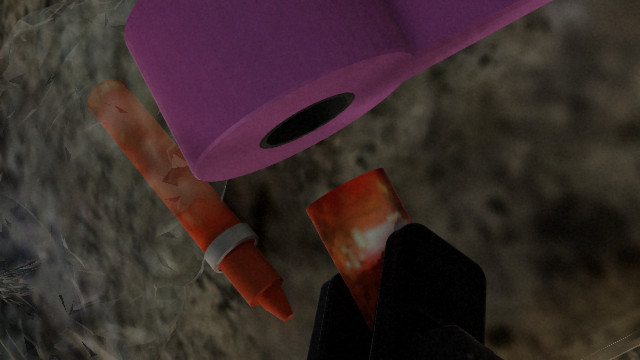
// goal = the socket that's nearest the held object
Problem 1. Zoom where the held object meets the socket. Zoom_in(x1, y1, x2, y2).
zoom_in(210, 50, 430, 270)
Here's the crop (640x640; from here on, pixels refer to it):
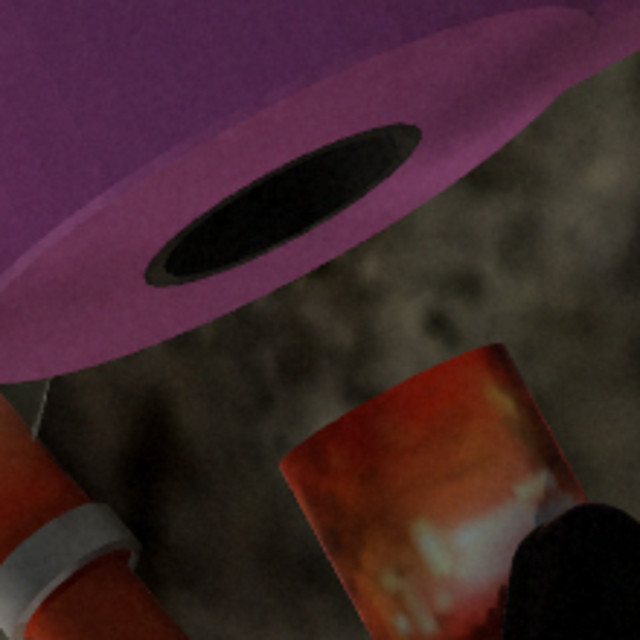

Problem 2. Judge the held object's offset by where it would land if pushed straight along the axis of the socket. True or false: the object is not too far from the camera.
False

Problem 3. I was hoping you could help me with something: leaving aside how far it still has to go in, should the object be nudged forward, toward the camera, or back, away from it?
forward
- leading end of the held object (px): (392, 406)
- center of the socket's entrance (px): (283, 207)
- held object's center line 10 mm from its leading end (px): (457, 526)
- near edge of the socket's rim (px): (268, 179)
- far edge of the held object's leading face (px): (399, 419)
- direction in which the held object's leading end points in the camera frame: [-0.47, -0.87, 0.15]

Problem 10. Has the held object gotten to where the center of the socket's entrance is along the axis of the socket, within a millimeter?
no
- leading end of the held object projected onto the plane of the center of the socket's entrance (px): (287, 214)
